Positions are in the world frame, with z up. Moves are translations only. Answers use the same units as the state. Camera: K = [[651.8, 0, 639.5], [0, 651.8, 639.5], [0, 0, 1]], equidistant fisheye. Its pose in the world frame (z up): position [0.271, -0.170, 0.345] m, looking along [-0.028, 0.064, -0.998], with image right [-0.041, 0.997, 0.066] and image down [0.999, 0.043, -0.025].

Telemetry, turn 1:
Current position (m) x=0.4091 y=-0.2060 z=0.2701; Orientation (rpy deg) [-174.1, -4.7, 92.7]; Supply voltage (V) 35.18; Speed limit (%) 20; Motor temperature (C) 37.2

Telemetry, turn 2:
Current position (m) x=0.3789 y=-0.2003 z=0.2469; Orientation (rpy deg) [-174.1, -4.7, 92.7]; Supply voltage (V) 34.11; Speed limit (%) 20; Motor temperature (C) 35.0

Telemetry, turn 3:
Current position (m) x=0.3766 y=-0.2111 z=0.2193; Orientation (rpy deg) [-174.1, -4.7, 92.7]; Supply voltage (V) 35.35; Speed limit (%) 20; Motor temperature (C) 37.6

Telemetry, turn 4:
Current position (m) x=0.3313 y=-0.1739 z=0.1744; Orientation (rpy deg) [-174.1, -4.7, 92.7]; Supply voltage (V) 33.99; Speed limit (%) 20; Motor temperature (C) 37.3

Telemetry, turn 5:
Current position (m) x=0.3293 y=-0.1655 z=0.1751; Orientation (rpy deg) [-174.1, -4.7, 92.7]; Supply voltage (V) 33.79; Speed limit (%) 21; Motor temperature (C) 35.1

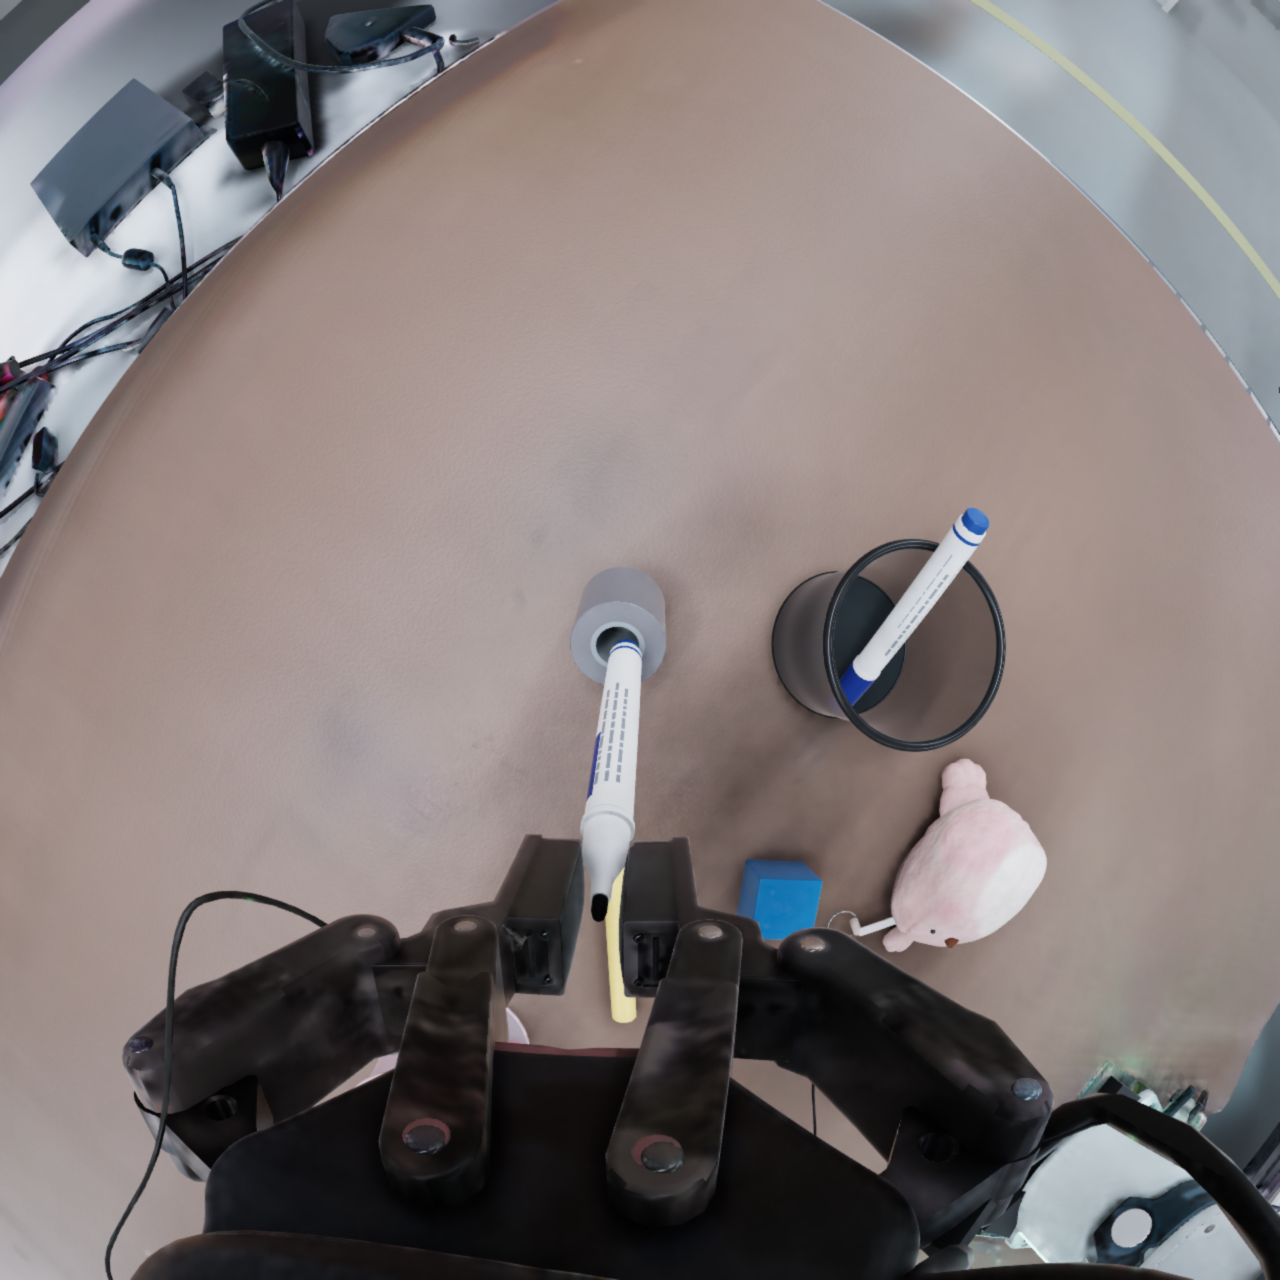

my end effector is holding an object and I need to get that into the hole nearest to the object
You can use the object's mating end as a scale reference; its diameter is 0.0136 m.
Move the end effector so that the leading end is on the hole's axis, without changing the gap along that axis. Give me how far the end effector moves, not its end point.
x=-0.0017 y=-0.0037 z=0.0007
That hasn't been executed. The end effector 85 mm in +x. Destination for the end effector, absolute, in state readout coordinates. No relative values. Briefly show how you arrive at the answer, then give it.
Now at x=0.3293 y=-0.1655 z=0.1751
Move by x=0.0850 y=0.0000 z=0.0000
x: 0.3293 + 0.0850 = 0.4143
y: -0.1655 + 0.0000 = -0.1655
z: 0.1751 + 0.0000 = 0.1751
So: x=0.4143 y=-0.1655 z=0.1751
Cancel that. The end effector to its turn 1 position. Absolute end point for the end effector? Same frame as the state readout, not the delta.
x=0.4091 y=-0.2060 z=0.2701
